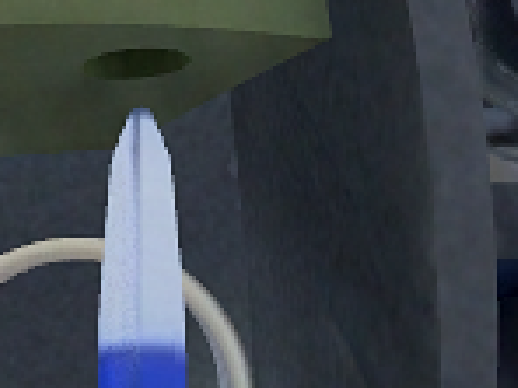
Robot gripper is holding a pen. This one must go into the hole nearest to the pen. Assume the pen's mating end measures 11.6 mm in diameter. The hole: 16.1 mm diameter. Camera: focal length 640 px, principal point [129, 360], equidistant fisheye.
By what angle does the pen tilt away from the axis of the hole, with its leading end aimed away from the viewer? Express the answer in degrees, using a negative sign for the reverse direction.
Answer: +17
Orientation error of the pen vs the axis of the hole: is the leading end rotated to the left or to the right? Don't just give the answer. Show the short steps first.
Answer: Leading end at [141, 112]
30 mm back along its center line: [142, 312]
If it were straight, that would be at [159, 314]
The difference has a component of 15.9 px to the left
At about 7.12 px/mm, that's 15.9 / 7.12 = 2.2 mm
Its rear end leans asin(2.2 / 30) = 4° that way, so its leading end points to the right
Answer: Right
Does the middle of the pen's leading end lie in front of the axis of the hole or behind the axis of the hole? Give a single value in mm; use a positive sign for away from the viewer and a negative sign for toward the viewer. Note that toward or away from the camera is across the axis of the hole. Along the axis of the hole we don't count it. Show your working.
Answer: Leading end at [141, 112], hole at [135, 64]
Gap along the axis ≈ 6.7 mm
Pushed straight in, it lands at [136, 69]
Its miss has a component of 4.7 px away from the viewer
Scale that way ≈ 1.84 px/mm
Offset = 4.7 / 1.84 = 2.6 mm
Answer: +2.6
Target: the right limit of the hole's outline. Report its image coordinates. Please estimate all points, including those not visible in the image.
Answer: [191, 60]
